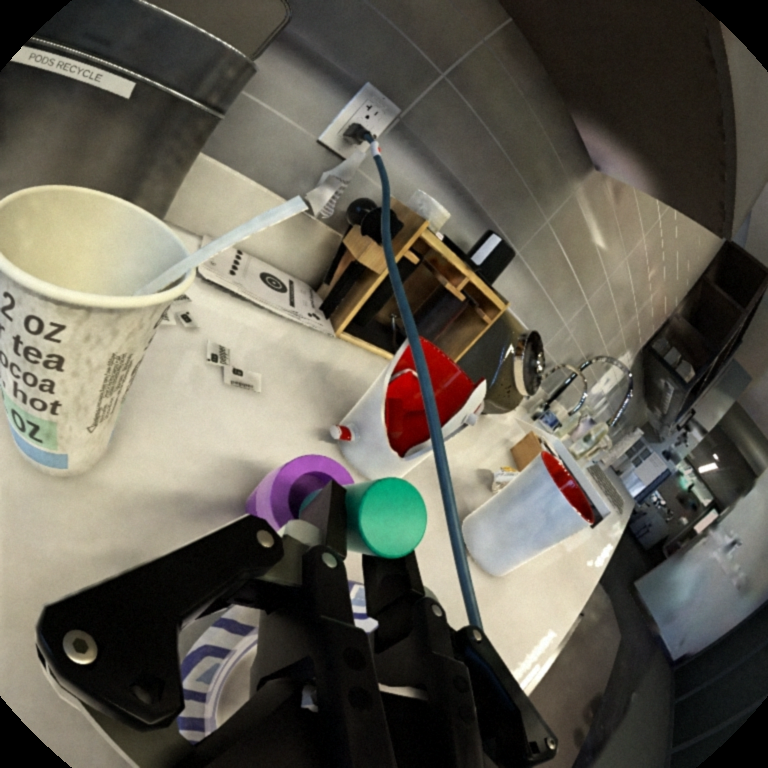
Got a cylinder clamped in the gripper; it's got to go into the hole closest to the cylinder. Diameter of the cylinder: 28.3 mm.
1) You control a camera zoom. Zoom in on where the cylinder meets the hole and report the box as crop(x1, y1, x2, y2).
crop(270, 440, 430, 600)
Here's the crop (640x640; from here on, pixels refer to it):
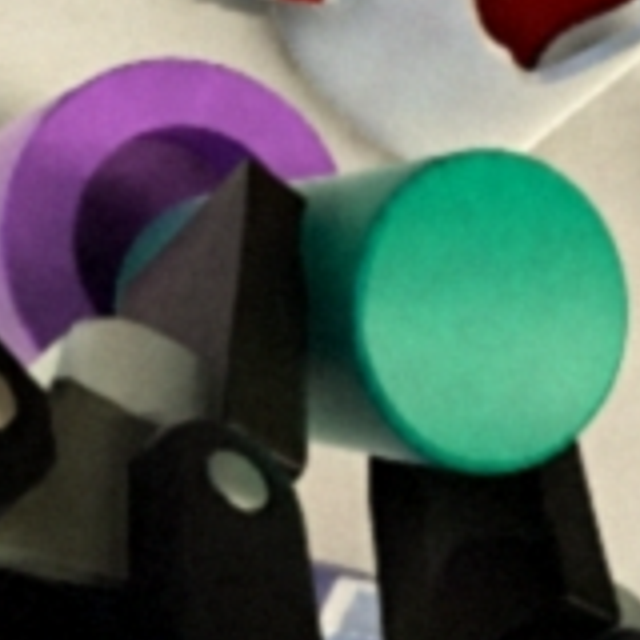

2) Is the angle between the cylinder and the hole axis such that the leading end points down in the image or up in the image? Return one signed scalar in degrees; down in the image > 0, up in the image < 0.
-1.4

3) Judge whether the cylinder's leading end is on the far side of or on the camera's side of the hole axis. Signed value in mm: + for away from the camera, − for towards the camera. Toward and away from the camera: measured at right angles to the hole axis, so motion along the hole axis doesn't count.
3

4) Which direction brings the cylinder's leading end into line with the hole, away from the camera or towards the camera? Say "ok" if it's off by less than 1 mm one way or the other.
towards

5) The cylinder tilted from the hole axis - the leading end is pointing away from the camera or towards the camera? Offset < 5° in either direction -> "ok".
ok
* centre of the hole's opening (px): [189, 243]
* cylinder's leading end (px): [222, 308]
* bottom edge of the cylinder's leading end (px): [234, 420]
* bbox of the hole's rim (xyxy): [73, 126, 298, 363]
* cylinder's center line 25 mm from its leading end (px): [313, 310]
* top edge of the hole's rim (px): [177, 125]
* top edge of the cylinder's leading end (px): [212, 194]
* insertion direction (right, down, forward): [-0.53, 0.35, 0.77]
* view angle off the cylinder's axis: 22.6°
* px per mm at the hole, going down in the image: 8.1
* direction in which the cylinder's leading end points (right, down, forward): [-0.53, 0.33, 0.78]
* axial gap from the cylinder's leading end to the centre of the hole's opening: 1 mm
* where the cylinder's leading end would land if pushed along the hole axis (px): [220, 308]
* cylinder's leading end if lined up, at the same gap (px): [191, 243]
